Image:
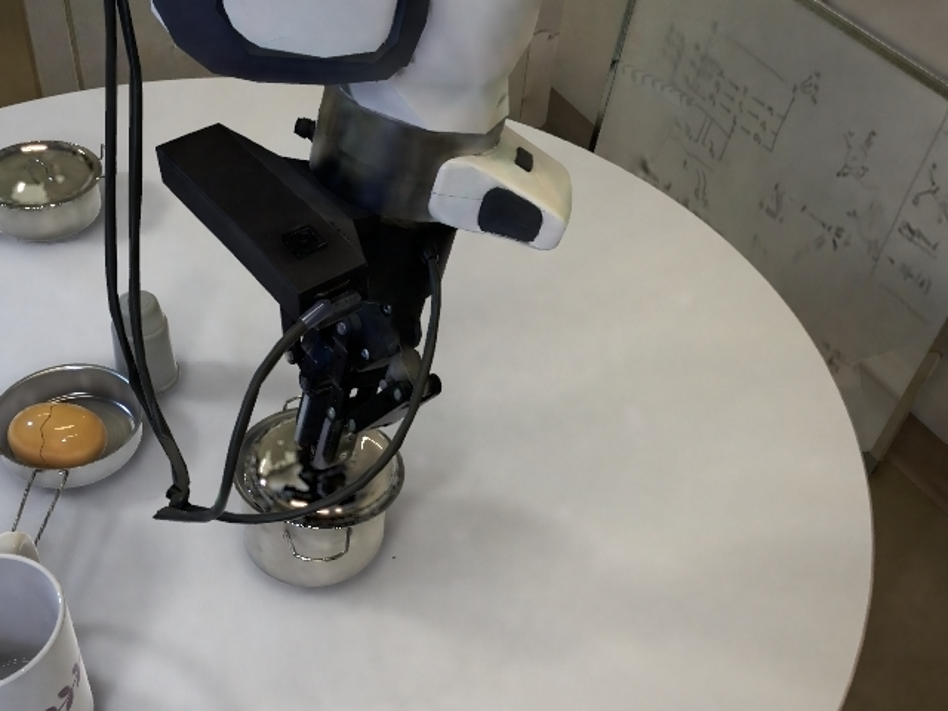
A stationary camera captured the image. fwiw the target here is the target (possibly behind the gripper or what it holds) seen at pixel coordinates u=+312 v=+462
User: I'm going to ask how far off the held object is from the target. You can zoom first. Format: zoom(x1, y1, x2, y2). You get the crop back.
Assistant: zoom(200, 330, 500, 630)
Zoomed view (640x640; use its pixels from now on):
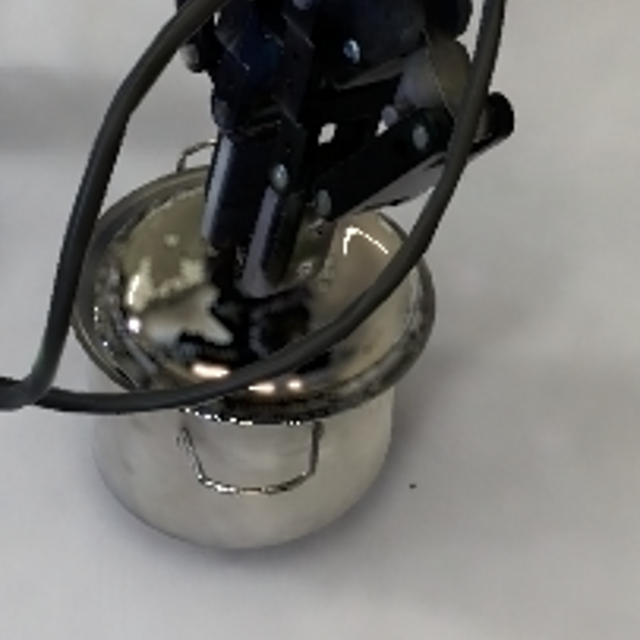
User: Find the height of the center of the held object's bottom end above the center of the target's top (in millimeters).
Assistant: 4.7
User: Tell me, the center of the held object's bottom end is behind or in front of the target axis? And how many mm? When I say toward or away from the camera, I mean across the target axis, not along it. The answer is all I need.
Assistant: 9.3 mm in front
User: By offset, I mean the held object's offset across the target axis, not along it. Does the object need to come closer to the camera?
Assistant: No.
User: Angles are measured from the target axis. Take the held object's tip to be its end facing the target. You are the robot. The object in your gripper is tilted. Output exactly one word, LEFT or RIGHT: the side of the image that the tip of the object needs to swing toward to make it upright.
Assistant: RIGHT
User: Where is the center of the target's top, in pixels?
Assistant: (238, 282)
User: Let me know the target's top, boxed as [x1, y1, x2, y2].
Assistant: [66, 161, 409, 416]
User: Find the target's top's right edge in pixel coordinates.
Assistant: (409, 277)
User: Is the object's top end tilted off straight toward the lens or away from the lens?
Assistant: Away from the lens, 2 degrees.
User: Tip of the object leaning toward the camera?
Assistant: Yes
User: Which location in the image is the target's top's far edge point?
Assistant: (237, 160)
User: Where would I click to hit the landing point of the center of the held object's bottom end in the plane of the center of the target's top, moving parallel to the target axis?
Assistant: (266, 306)
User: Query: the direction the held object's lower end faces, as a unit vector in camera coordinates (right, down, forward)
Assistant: [-0.13, 0.76, 0.64]
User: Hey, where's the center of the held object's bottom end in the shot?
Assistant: (265, 295)
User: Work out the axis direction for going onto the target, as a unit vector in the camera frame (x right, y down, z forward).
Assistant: [-0.08, 0.74, 0.67]
